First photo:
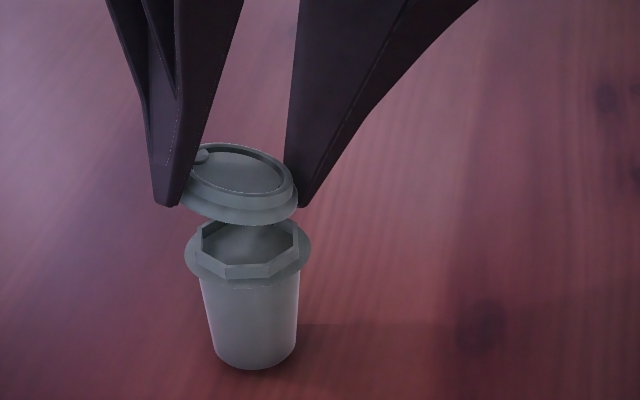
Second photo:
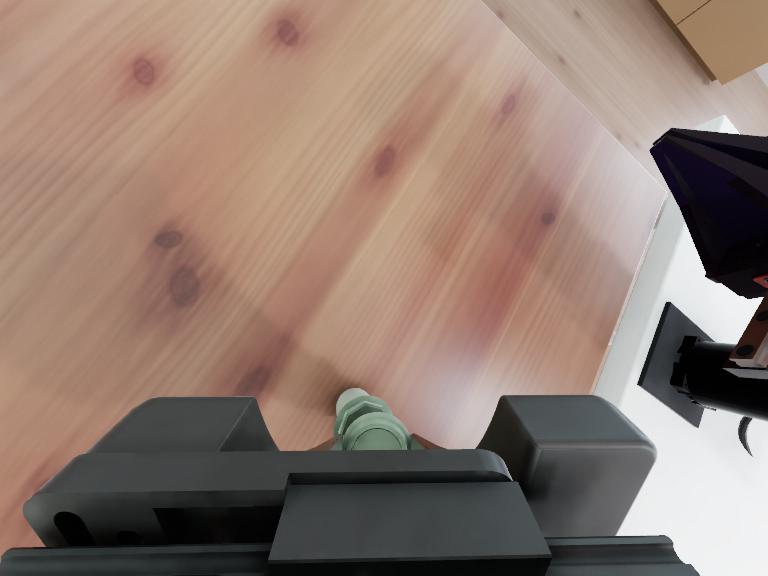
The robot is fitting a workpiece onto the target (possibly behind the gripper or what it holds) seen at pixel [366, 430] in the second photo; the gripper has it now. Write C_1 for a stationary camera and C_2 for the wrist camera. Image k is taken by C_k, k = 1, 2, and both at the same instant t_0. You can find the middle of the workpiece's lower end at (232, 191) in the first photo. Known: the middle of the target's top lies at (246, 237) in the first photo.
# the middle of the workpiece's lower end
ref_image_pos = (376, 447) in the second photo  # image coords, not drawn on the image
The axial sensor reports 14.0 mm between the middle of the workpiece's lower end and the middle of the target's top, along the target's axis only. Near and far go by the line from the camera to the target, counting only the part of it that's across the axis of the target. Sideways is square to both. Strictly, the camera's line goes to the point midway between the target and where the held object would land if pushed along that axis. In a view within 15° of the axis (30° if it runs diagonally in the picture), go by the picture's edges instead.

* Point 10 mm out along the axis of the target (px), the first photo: (244, 207)
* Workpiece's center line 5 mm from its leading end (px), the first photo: (236, 175)
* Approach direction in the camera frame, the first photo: [0.03, 0.83, 0.55]
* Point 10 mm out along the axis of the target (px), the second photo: (370, 438)
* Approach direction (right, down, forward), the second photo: [-0.29, 0.04, 0.95]
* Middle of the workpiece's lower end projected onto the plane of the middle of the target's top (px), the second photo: (370, 434)
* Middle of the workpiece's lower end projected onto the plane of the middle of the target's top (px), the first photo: (236, 233)

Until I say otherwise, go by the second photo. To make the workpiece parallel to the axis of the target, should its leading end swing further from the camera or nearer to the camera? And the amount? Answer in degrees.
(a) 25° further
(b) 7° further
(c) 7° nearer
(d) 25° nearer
c

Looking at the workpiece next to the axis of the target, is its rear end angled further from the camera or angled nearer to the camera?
Nearer

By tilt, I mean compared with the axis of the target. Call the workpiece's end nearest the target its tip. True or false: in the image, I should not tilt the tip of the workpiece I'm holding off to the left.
False

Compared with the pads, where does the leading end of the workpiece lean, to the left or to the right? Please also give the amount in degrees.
Can't tell exactly from this view: somewhere between 26° left and 30° right. A closer look or another angle would help.

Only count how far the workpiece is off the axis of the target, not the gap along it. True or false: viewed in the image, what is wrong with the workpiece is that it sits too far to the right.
True

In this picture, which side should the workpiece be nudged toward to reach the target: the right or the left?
It should be nudged toward the left.

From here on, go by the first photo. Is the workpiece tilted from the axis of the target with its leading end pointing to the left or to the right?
Left

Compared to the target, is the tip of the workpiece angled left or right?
Left.

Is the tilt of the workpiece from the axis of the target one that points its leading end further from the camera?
No

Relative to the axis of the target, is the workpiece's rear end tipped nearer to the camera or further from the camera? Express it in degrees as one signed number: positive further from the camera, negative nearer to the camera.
4
